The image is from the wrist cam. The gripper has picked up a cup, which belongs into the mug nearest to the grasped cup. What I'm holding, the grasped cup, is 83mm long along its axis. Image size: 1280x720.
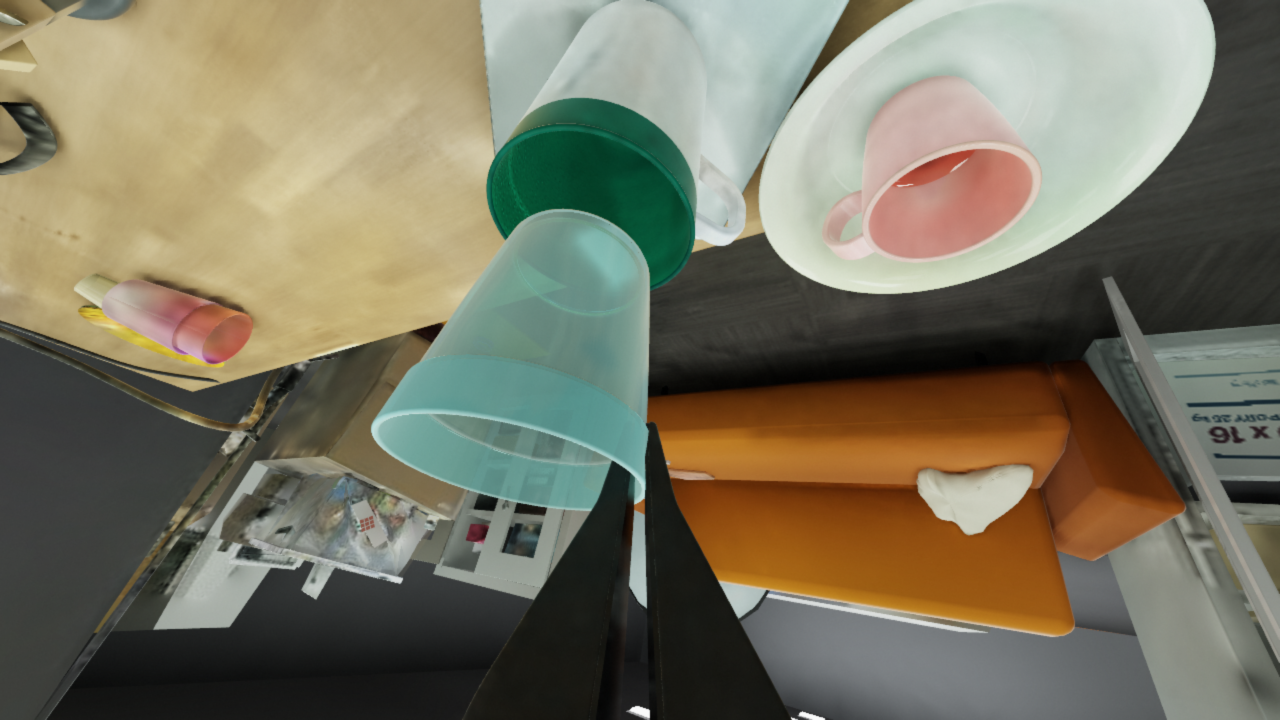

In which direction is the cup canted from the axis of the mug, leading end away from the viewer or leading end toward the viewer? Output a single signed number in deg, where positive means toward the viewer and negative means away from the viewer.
-4

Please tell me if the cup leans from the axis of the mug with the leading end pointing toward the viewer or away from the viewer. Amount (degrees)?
Away, 4°

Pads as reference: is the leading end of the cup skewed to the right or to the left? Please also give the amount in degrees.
Right, 7°

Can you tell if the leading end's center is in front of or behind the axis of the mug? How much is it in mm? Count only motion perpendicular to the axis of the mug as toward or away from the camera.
Behind, 18 mm

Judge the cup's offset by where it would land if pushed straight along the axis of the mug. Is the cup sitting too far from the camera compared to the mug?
Yes

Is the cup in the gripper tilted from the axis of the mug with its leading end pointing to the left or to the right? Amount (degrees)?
0°

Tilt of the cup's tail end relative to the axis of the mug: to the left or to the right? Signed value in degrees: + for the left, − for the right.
0
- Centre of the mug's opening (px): (590, 229)
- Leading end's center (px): (580, 267)
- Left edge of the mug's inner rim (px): (490, 190)
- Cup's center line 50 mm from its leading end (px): (545, 374)
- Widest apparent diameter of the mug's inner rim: 207 px
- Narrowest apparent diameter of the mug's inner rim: 149 px
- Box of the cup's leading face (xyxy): [510, 207, 649, 313]
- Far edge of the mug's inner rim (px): (572, 286)
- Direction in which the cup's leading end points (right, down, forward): [0.14, -0.82, 0.55]
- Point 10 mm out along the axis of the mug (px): (584, 249)
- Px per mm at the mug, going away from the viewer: 2.0
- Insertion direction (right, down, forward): [0.17, -0.86, 0.49]
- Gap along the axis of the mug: 3 mm
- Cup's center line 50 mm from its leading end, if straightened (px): (544, 379)
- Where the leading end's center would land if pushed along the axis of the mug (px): (582, 261)
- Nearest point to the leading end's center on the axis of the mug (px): (588, 236)
